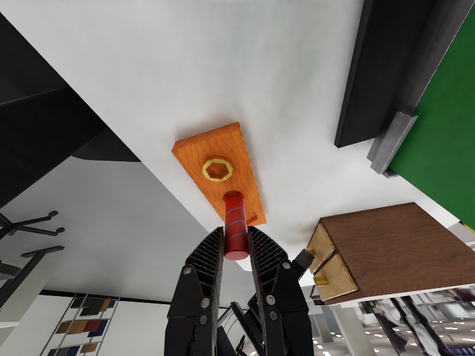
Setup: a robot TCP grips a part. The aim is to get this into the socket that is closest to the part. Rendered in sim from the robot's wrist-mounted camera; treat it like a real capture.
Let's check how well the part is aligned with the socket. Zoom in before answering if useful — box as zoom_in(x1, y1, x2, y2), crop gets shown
zoom_in(190, 180, 290, 280)
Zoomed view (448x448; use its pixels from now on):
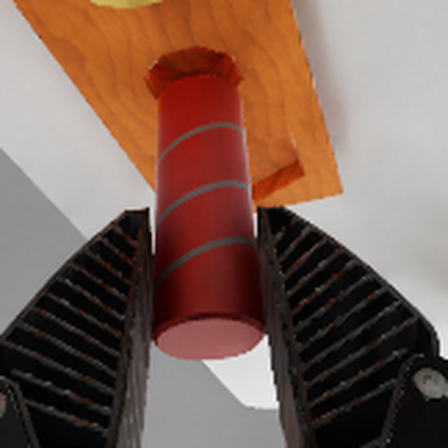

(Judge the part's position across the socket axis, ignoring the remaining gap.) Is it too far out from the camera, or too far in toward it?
Too far out from the camera, 3.2 mm.

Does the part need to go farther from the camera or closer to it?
Closer to the camera, by 3.2 mm.

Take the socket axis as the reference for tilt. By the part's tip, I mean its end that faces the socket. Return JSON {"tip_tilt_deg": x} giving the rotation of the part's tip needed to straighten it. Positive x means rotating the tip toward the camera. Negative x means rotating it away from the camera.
{"tip_tilt_deg": 3}

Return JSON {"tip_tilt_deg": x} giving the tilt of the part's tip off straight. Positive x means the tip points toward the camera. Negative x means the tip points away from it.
{"tip_tilt_deg": -3}

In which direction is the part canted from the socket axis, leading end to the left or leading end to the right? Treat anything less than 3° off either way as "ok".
ok

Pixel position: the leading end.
(199, 101)

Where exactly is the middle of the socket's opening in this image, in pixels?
(193, 79)

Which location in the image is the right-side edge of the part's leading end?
(241, 98)

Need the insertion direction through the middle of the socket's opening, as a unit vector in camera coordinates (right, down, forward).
[-0.09, -0.69, 0.72]

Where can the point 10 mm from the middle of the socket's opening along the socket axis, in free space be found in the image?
(195, 108)

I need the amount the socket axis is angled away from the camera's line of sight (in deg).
52°

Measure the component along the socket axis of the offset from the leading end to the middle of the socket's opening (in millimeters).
5.5 mm

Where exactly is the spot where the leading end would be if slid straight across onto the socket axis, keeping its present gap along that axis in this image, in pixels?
(194, 95)

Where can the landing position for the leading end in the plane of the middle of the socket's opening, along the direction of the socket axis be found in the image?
(198, 85)

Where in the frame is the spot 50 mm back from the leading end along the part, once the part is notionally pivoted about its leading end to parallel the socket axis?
(214, 279)
